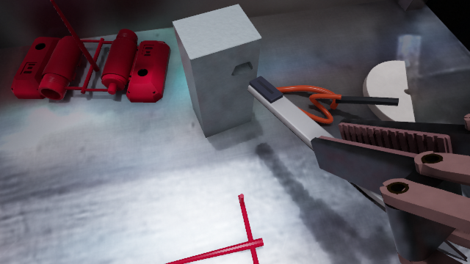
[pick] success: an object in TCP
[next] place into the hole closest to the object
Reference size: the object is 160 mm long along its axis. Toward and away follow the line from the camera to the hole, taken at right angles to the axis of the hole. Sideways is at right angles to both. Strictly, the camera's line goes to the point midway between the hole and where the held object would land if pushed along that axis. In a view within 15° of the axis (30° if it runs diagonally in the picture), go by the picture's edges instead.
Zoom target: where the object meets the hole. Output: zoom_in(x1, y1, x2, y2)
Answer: zoom_in(190, 30, 320, 160)
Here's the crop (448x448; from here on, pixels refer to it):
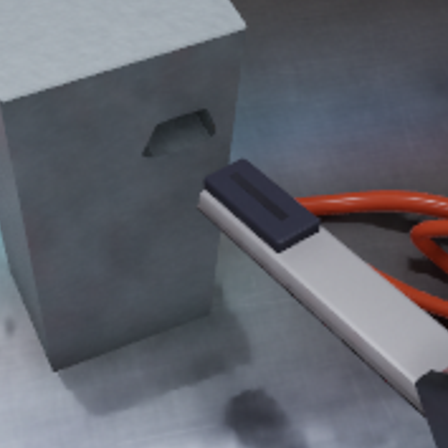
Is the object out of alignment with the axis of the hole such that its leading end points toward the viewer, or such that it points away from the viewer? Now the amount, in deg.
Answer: away, 7 deg
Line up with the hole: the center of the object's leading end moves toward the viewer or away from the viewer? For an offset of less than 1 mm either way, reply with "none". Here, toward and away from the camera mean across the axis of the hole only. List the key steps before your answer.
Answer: Leading end at (222, 181), hole at (180, 133)
Gap along the axis ≈ 14.1 mm
Pushed straight in, it lands at (196, 139)
Its miss has a component of 13.9 px away from the viewer
Scale that way ≈ 2.59 px/mm
Offset = 13.9 / 2.59 = 5.4 mm
Answer: toward
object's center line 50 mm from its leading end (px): (368, 307)
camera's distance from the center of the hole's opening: 21.3 cm
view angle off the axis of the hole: 52 deg
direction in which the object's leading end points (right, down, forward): [-0.54, -0.62, 0.57]
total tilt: 16 deg
